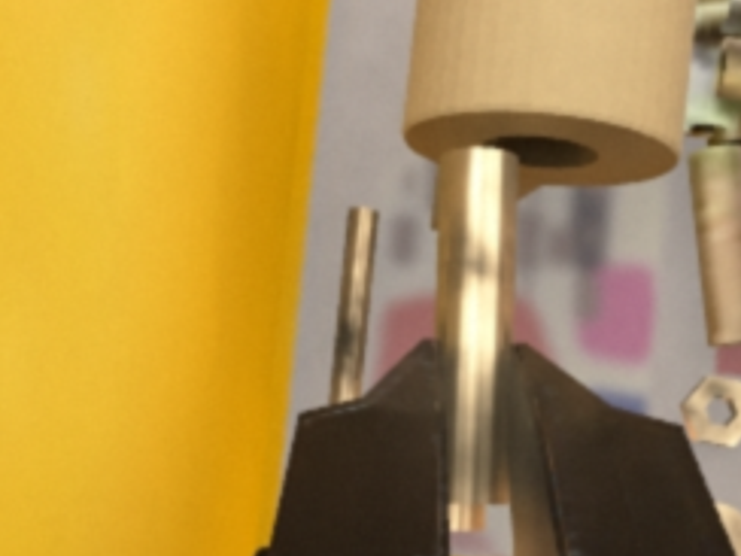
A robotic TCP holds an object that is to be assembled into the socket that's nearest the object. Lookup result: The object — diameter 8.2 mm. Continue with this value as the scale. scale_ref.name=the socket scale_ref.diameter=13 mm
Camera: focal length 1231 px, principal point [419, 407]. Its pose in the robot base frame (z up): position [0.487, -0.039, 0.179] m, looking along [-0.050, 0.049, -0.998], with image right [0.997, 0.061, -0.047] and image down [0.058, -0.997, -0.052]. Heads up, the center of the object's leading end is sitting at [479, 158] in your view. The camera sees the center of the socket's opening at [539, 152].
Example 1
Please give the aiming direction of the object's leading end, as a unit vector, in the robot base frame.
[-0.03, 1.00, -0.01]
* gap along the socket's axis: 2.4 mm
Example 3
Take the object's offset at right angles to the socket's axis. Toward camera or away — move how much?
4.5 mm away from the camera.
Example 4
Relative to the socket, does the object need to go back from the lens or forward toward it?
Back from the lens, 4.5 mm.
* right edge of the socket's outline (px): [599, 158]
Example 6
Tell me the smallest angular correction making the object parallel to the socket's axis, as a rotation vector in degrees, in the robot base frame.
[1, 0, -5]
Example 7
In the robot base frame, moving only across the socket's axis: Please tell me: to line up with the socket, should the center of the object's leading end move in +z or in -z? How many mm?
4.5 mm -z
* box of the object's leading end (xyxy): [440, 147, 518, 168]
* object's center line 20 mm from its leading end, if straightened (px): [458, 342]
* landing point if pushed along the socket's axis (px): [481, 136]
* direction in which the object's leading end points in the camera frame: [0.03, -1.00, 0.06]
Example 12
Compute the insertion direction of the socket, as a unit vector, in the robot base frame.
[0.05, 1.00, 0.00]
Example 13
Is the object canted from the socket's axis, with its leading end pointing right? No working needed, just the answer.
no
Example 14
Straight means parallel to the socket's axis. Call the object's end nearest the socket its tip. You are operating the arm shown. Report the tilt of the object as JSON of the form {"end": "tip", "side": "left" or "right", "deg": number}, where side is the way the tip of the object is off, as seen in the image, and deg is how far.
{"end": "tip", "side": "left", "deg": 4.6}
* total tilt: 4.7°
